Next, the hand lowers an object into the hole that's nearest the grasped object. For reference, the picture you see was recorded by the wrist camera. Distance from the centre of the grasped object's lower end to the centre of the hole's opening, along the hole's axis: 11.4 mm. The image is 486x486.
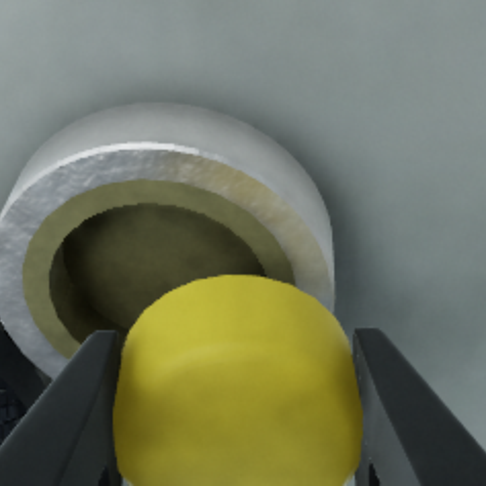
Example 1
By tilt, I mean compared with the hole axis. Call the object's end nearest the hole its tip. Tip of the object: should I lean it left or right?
Right.

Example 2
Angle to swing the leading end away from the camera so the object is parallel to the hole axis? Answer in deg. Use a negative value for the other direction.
-5

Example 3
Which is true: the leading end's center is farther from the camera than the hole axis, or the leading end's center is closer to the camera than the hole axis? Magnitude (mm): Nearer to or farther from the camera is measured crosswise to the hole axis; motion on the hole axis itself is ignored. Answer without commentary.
0.4 mm farther

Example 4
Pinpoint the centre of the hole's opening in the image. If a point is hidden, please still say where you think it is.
(158, 295)

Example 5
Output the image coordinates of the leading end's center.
(236, 372)

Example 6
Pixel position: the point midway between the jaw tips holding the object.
(236, 367)

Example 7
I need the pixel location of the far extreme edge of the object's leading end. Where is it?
(222, 460)

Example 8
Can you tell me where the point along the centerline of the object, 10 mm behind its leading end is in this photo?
(237, 432)

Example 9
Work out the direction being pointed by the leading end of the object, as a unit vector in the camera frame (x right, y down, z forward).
[0.00, -0.39, 0.92]

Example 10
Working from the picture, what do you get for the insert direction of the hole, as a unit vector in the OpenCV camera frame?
[0.08, -0.47, 0.88]

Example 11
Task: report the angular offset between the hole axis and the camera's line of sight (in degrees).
42

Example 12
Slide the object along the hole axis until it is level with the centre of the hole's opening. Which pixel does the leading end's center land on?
(241, 309)

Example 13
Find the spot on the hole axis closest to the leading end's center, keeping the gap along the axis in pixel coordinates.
(145, 356)
